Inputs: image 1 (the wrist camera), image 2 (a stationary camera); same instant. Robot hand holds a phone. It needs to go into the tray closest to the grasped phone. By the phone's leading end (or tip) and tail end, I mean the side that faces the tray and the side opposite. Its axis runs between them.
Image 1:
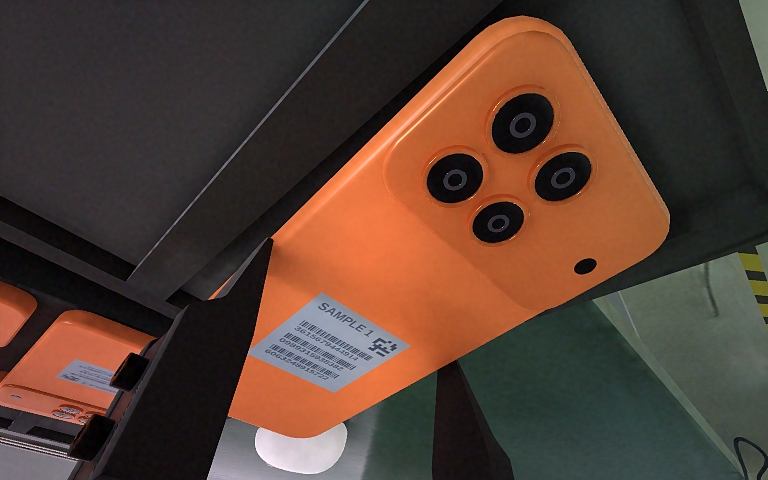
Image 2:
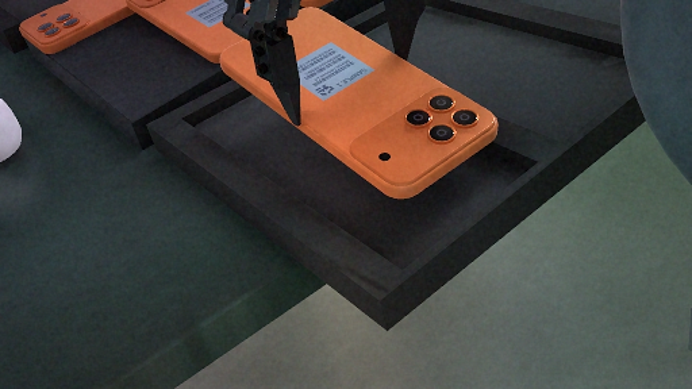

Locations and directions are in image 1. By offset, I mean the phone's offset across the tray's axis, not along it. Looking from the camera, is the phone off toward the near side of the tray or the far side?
Near side
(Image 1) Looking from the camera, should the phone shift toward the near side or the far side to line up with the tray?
Far side
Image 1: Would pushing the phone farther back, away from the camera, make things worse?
No
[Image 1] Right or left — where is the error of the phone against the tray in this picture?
Left
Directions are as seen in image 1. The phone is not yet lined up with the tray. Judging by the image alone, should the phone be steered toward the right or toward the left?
Toward the right
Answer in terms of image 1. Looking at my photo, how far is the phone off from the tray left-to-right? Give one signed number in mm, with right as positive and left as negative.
-5.3 mm
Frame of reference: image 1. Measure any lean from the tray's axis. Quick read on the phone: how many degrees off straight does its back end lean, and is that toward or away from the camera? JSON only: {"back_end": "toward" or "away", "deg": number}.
{"back_end": "toward", "deg": 8.6}
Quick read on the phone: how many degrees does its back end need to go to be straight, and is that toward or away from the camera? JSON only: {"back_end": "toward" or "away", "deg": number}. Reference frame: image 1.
{"back_end": "away", "deg": 8.6}
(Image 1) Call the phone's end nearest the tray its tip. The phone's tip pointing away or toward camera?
away
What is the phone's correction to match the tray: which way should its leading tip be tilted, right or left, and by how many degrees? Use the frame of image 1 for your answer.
Right, 7.3 degrees
